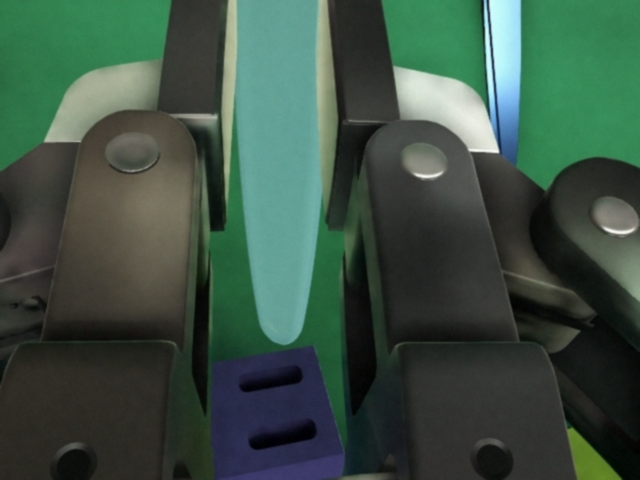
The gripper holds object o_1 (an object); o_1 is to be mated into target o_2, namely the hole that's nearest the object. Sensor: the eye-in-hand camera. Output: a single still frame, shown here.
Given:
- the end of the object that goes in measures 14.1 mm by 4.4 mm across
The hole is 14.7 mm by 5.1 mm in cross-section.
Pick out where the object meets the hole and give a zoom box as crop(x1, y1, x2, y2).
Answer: crop(100, 150, 430, 480)
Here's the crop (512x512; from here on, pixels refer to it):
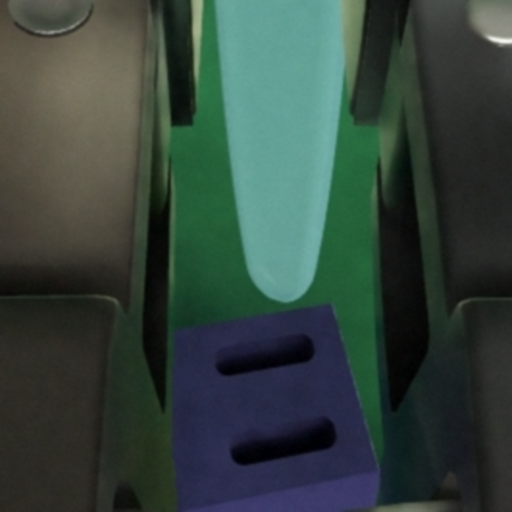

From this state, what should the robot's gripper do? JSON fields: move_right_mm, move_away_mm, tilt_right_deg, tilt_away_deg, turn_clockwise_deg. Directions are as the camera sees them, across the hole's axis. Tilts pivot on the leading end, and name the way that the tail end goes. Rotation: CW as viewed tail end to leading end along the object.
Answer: {"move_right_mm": -2.3, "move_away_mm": -0.2, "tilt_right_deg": -1, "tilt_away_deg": -11, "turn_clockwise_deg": -37}

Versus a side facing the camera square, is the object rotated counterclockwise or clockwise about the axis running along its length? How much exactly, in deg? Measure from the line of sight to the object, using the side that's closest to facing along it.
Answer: Clockwise, 26°

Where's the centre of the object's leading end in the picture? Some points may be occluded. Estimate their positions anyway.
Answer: (280, 297)

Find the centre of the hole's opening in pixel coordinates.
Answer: (264, 354)

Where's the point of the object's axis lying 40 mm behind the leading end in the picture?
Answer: (281, 39)

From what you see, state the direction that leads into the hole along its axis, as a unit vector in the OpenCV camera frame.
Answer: [-0.04, 0.72, 0.70]

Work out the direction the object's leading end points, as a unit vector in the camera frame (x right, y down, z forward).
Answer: [-0.04, 0.84, 0.55]

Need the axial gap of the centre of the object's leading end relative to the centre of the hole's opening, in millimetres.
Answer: 13.5 mm

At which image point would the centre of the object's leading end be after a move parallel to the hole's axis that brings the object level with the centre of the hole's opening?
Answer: (280, 352)

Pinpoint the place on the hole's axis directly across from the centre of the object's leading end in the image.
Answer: (263, 299)
